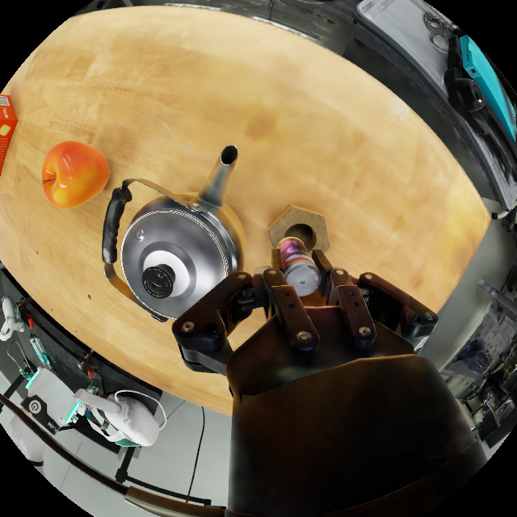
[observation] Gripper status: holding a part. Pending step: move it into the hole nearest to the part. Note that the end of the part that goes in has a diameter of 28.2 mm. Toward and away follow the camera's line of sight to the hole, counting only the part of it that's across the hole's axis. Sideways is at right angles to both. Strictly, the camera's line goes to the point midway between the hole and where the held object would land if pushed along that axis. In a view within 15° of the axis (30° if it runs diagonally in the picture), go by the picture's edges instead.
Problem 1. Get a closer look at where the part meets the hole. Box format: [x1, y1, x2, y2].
[250, 190, 350, 290]
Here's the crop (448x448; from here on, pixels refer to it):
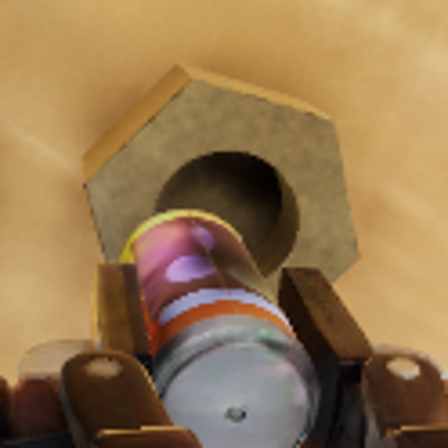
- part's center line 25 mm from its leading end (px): [198, 324]
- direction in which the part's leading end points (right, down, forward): [0.02, -0.44, 0.90]
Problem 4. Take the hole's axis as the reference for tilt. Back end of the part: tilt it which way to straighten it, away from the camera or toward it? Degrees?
Toward the camera, 5°
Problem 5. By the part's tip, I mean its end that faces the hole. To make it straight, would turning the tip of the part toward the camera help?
No
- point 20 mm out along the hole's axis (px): [244, 250]
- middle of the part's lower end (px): [183, 269]
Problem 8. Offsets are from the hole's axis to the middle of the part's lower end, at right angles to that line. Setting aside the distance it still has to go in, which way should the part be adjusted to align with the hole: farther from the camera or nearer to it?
Nearer
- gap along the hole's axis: 2.1 mm
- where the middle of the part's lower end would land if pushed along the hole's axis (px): [181, 265]
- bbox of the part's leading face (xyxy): [117, 207, 247, 327]
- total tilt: 5 deg
